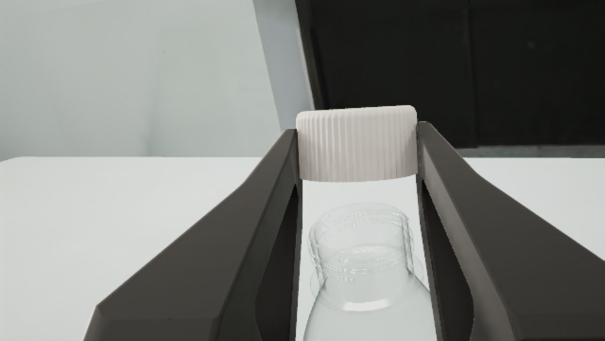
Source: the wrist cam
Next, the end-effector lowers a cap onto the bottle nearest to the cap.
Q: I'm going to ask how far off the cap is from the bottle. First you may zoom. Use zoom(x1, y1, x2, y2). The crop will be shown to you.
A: zoom(270, 80, 480, 290)
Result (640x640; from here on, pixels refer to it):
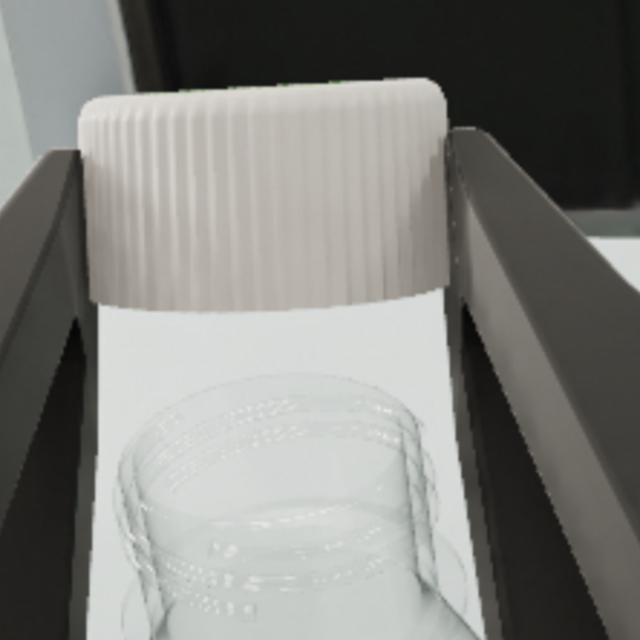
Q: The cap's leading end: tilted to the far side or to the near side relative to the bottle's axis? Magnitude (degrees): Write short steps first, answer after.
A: If it were straight, the cap would be seen about 65° from end-on
It's seen about 83° from end-on
Its back end leans 83 - 65 = 18° to the far side, so its leading end points to the near side
So: near side, 18°
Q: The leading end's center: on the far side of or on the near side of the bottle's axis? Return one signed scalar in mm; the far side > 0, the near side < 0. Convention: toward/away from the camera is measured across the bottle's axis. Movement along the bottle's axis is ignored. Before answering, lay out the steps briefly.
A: Leading end at (268, 285), bottle at (266, 443)
Gap along the axis ≈ 15.6 mm
Pushed straight on, it lands at (293, 441)
Its miss has a component of 2.0 px to the near side
Scale that way ≈ 5.56 px/mm
Offset = 2.0 / 5.56 = 0.4 mm
So: -0.4
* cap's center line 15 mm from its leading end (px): (260, 111)
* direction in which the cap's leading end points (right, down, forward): [0.06, 0.99, 0.12]
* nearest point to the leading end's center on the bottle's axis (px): (239, 288)
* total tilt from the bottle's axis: 18°
